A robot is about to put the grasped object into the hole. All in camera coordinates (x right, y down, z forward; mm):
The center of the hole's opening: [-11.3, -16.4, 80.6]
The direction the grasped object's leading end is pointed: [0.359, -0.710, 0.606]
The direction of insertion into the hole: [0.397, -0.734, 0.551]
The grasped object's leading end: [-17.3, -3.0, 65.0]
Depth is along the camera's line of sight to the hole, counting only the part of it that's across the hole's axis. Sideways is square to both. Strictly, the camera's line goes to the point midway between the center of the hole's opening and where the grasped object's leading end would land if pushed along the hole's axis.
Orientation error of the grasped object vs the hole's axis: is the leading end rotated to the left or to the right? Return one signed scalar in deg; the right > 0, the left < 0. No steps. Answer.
0
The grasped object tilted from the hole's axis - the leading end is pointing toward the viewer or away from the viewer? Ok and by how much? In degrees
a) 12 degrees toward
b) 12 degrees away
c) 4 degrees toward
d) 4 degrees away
d
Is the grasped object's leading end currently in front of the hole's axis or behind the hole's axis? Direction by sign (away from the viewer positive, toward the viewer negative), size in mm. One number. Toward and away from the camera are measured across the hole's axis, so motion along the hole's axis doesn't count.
-5.1
